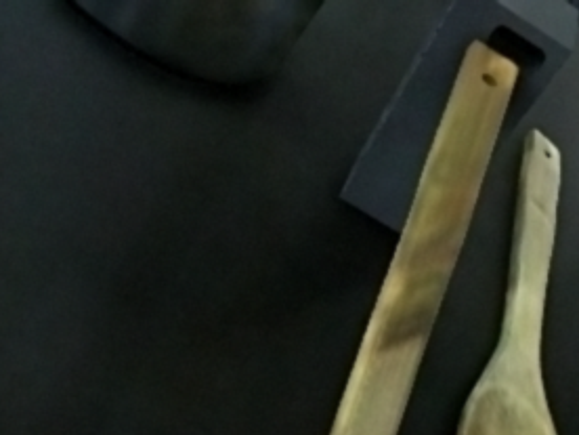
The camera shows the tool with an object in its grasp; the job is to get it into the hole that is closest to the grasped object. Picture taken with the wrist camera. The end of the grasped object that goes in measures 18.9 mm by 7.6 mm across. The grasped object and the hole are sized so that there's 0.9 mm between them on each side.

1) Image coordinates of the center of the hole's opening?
(515, 52)
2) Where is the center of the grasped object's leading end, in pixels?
(492, 60)
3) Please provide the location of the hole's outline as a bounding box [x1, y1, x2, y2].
[485, 25, 545, 77]
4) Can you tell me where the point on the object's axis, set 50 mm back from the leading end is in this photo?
(465, 139)
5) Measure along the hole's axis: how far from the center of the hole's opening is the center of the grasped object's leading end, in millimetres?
3.9 mm
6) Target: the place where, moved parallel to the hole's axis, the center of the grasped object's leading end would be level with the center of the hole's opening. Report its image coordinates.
(494, 55)
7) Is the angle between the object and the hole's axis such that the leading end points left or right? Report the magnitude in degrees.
right, 1.2°
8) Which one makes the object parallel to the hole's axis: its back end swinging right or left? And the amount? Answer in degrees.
right, 1.2°
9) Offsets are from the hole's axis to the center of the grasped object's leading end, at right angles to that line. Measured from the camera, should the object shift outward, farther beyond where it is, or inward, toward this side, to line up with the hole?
Inward
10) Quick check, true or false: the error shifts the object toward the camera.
False
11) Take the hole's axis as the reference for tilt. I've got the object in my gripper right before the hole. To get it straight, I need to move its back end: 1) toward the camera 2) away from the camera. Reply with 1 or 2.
1
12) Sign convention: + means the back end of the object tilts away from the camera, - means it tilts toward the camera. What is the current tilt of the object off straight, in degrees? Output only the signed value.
+3.5
